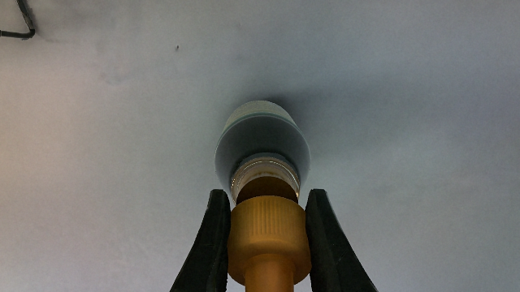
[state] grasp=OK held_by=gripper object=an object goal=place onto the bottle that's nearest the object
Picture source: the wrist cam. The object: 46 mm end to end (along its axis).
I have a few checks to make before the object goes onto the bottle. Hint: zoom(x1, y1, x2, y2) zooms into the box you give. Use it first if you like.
zoom(190, 112, 370, 292)
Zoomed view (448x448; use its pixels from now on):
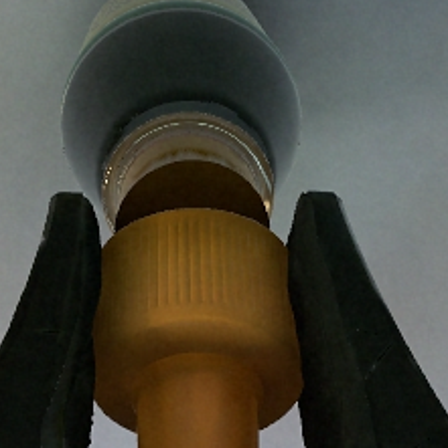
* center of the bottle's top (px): (192, 234)
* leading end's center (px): (193, 276)
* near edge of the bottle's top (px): (184, 159)
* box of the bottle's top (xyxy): [113, 159, 270, 306]
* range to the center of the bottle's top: 15.3 cm
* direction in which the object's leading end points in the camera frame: [-0.01, -0.62, 0.78]
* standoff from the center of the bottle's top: 9.2 mm
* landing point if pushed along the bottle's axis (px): (191, 253)
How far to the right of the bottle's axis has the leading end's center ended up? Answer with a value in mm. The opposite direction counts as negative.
-0.5
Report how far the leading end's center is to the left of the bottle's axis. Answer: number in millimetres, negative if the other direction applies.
0.5
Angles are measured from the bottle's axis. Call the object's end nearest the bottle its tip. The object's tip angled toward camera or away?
toward
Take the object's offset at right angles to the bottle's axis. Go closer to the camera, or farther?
Closer.
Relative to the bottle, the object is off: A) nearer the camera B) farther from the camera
B
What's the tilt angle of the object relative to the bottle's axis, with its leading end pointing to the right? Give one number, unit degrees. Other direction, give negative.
3
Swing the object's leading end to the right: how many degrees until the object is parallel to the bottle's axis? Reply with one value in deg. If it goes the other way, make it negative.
-3
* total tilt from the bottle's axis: 26 degrees
